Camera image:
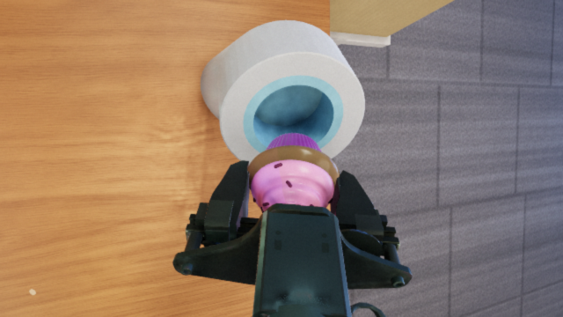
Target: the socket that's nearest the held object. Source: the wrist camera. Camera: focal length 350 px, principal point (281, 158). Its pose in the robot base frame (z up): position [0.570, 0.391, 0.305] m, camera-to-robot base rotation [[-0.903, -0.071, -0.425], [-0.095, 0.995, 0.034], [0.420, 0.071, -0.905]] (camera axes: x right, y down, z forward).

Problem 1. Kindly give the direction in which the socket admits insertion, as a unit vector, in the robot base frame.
[-0.12, -0.62, -0.77]
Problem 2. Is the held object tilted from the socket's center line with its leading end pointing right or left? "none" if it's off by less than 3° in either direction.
right
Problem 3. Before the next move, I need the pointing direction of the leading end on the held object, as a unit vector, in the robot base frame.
[-0.28, -0.69, -0.66]
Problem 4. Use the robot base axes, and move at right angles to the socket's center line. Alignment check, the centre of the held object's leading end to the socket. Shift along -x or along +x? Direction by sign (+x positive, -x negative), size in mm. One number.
-2.8
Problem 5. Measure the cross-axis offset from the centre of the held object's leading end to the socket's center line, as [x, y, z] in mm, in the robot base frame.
[-2.8, -4.2, 3.8]
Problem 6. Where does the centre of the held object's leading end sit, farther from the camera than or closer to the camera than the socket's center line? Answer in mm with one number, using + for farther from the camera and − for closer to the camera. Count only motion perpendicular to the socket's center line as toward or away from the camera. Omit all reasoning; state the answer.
3.1
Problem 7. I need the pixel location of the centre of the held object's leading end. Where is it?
(293, 150)
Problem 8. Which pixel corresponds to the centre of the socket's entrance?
(294, 121)
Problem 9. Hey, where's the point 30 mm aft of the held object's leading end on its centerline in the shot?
(292, 189)
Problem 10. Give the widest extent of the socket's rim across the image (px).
83 px
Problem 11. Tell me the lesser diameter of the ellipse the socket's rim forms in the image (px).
65 px
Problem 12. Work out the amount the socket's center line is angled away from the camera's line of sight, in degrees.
38°
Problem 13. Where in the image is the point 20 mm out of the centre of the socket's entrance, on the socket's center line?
(300, 141)
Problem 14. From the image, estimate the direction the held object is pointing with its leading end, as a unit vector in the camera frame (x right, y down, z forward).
[0.04, -0.72, 0.70]
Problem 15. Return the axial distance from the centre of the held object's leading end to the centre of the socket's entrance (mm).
23.0 mm
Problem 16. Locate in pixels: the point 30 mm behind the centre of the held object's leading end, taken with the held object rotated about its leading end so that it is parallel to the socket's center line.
(303, 186)
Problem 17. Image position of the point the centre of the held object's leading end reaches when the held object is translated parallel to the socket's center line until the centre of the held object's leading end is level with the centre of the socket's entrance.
(286, 127)
